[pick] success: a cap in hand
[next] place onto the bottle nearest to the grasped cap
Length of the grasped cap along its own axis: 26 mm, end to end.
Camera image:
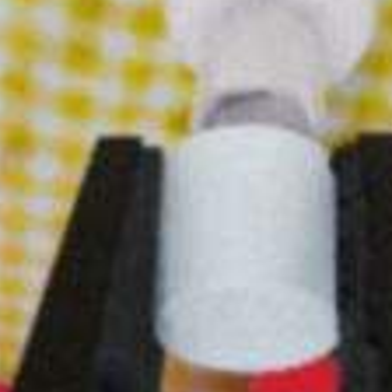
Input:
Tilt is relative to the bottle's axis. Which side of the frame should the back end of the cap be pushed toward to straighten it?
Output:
Left
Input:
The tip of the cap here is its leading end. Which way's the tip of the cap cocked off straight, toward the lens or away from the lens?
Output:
Toward
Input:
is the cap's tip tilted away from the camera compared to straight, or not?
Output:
no
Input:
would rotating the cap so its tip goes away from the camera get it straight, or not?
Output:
yes
